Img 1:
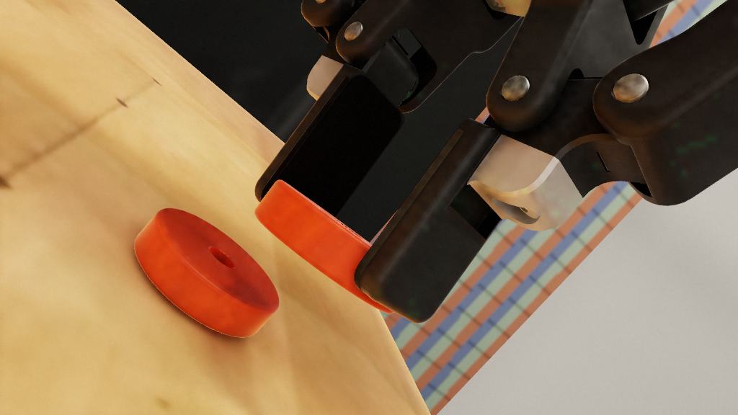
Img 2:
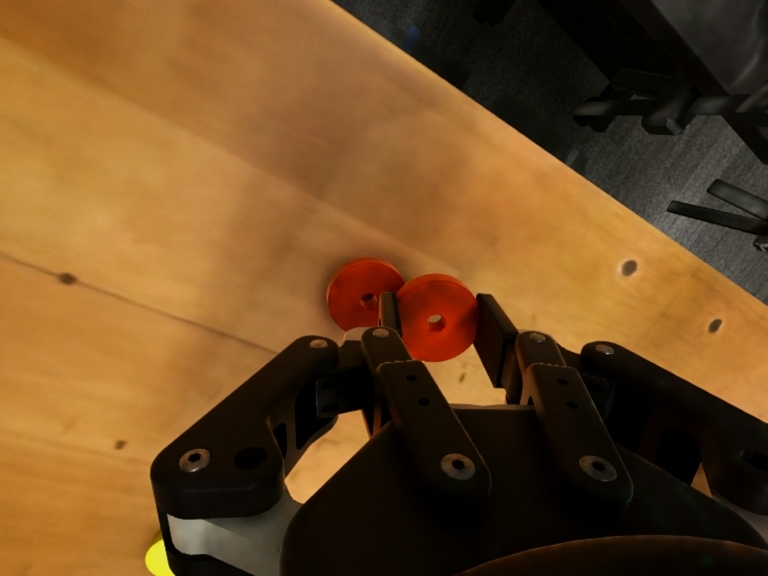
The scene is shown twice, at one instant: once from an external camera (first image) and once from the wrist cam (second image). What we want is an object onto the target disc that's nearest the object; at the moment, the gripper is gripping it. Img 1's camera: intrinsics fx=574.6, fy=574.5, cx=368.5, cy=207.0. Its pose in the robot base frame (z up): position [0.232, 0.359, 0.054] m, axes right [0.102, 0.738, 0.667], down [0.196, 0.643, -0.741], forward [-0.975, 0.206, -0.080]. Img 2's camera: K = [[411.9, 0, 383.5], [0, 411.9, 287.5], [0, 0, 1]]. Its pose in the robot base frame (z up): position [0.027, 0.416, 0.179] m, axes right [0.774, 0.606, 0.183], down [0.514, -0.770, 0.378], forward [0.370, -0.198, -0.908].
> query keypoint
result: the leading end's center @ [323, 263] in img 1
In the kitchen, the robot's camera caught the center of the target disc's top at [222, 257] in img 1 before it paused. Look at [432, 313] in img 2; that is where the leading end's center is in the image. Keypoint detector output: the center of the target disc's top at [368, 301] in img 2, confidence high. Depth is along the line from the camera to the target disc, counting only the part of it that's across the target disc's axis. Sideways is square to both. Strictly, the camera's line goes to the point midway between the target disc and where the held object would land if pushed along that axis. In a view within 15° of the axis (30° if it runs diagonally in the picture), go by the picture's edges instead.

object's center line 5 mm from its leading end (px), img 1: [336, 244]
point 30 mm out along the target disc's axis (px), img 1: [303, 165]
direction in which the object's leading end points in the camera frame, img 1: [-0.59, 0.81, -0.03]
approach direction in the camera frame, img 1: [-0.67, 0.74, 0.08]
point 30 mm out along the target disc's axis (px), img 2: [380, 333]
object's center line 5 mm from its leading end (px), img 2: [434, 319]
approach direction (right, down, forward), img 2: [-0.18, -0.38, 0.91]
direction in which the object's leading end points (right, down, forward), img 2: [-0.03, -0.36, 0.93]
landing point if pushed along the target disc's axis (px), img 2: [421, 296]
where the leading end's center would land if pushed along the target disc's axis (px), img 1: [266, 326]
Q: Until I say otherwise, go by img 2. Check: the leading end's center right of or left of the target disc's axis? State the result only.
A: right
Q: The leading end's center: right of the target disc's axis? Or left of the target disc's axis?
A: right
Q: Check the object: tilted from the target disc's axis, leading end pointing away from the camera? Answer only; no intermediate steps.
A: yes
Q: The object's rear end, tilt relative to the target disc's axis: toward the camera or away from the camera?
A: toward
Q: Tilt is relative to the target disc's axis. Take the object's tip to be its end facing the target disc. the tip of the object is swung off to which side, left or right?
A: right
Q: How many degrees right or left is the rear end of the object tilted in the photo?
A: 7° left.
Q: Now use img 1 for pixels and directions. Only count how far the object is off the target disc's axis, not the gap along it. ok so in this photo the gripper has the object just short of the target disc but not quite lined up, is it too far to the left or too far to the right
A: too far to the right
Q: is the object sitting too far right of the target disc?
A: yes
